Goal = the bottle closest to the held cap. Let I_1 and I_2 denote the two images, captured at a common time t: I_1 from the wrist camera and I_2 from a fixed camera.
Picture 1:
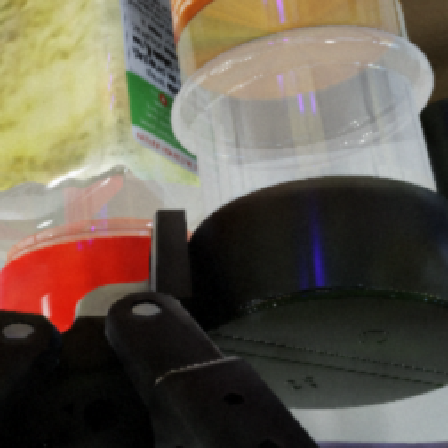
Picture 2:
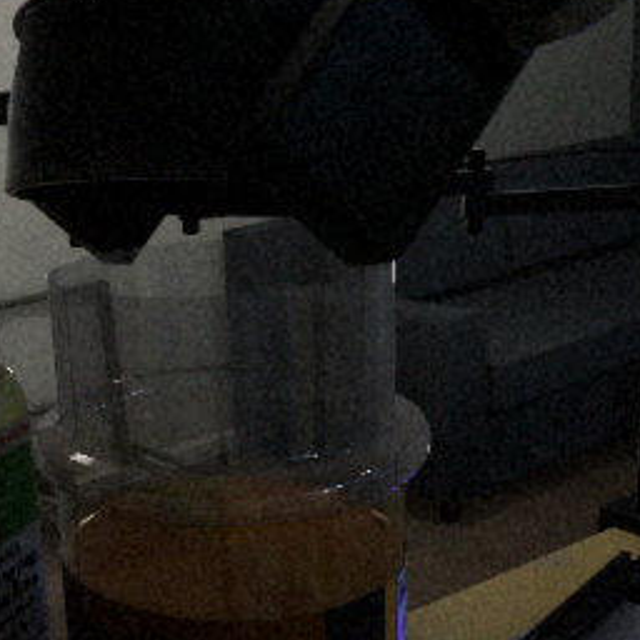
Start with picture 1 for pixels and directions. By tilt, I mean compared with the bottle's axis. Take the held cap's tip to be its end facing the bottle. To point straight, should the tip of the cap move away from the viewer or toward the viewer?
toward

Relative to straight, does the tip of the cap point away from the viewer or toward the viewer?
away

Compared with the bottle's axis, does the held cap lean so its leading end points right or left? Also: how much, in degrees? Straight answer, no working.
Right, 4°

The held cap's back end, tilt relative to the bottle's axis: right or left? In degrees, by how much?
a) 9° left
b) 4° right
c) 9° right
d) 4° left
d
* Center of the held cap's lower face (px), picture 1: (324, 253)
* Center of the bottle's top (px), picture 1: (303, 121)
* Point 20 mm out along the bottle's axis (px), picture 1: (319, 209)
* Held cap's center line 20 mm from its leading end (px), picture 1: (334, 348)
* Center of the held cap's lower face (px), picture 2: (209, 201)
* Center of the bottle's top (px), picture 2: (222, 409)
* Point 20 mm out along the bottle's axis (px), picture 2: (216, 268)
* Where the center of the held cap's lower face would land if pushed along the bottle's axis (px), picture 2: (218, 409)
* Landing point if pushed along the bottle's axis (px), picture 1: (301, 122)
